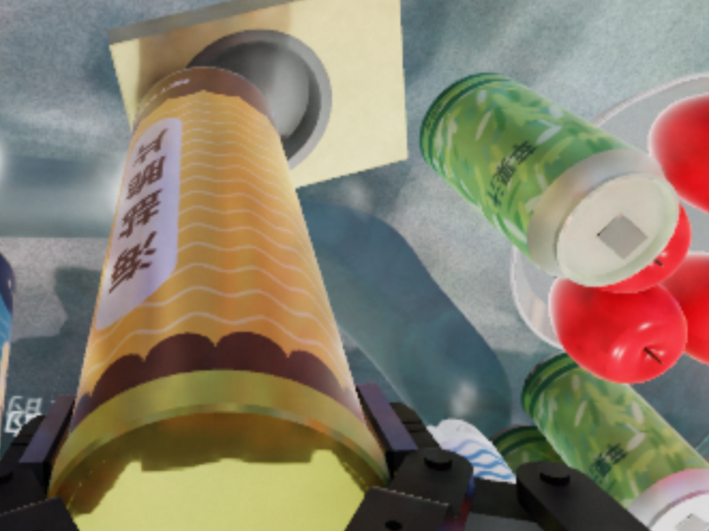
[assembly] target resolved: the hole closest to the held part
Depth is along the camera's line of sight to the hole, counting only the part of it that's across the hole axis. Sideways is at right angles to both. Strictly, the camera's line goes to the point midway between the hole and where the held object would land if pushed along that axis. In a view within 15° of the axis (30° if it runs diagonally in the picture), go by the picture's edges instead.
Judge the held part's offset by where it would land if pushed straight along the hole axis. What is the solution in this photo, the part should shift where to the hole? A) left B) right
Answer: B

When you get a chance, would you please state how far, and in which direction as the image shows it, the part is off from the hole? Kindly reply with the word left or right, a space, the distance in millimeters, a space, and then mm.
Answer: left 25.7 mm

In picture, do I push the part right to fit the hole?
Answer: Yes

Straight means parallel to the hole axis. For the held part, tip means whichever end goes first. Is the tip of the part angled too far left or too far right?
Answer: Too far right

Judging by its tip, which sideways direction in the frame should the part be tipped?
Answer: Left

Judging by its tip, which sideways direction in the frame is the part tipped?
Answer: Right

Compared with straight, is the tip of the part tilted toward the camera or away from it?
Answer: The tip is tilted 6° away from the camera.

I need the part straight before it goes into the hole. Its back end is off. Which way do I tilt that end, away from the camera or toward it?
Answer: Away from the camera.

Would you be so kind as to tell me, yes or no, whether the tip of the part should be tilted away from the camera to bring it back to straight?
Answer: No
